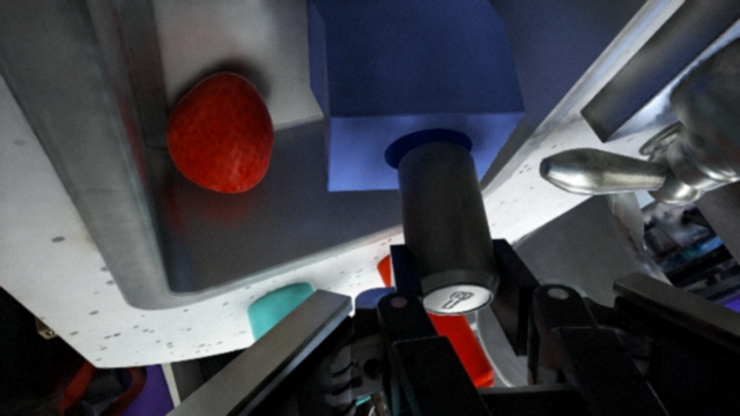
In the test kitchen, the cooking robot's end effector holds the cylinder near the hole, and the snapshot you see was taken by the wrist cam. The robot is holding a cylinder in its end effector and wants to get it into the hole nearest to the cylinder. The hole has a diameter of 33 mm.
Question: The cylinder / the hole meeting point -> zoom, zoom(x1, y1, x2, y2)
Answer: zoom(290, 100, 570, 380)
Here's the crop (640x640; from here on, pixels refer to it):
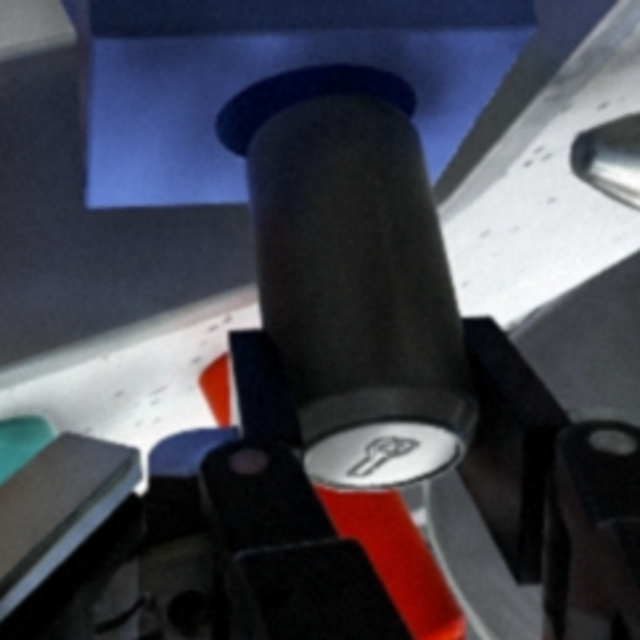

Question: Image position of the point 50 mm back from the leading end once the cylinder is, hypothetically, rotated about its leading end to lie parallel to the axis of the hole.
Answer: [377, 453]

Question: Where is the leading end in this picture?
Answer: [331, 149]

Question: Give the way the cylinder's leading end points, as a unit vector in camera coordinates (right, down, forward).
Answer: [-0.05, -0.82, 0.57]

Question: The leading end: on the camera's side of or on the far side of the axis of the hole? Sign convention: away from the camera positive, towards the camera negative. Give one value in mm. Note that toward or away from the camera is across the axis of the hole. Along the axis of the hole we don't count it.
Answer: 2

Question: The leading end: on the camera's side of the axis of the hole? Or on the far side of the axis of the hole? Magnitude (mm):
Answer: Far side, 2 mm

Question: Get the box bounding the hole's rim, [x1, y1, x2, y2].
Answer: [215, 64, 416, 164]

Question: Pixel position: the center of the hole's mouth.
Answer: [315, 118]

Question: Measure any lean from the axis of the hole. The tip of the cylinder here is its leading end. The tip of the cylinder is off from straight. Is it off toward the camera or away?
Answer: away

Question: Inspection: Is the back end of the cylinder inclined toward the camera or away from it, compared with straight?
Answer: The back end is inclined 12° toward the camera.

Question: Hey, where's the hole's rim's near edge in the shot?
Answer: [307, 67]

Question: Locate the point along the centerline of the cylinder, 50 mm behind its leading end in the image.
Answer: [376, 429]

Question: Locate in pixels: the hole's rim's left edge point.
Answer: [216, 134]

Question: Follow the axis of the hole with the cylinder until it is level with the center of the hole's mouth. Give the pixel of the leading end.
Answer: [327, 121]

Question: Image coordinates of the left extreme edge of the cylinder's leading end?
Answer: [246, 163]
